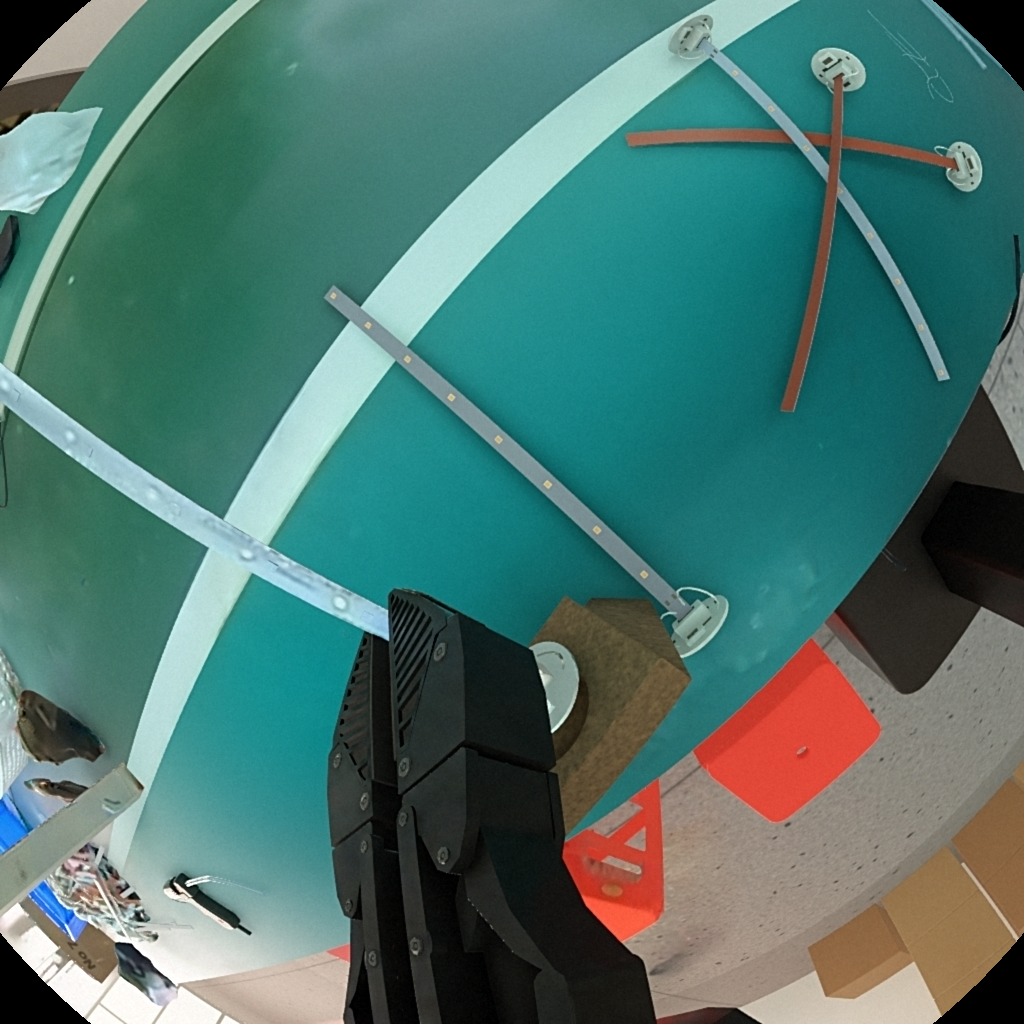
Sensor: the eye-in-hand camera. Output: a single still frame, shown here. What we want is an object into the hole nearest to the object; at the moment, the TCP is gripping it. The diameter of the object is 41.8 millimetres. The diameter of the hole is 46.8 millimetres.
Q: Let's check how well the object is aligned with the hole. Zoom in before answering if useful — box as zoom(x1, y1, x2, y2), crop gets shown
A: zoom(150, 380, 710, 940)
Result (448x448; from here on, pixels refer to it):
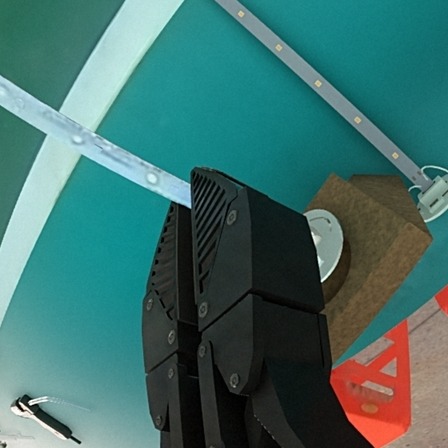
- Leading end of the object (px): x=310, y=249
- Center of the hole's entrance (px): x=315, y=268
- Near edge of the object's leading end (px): x=338, y=261
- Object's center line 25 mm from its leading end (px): x=273, y=233
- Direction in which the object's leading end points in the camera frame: [0.71, 0.51, 0.48]
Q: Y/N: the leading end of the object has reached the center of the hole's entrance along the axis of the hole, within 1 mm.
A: No
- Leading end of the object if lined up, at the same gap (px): x=303, y=263
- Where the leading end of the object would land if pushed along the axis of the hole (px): x=321, y=254
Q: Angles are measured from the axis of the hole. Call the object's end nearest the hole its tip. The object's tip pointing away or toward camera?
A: away
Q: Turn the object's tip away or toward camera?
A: toward
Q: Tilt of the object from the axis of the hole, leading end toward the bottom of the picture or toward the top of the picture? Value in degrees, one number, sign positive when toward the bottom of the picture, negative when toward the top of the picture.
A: -4.2
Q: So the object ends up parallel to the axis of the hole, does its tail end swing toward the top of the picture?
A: Yes
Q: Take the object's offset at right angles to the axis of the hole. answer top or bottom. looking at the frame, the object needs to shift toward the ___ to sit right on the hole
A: bottom
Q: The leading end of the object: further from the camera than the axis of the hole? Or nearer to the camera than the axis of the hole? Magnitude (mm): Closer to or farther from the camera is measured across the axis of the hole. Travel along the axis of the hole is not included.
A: 0.3 mm further
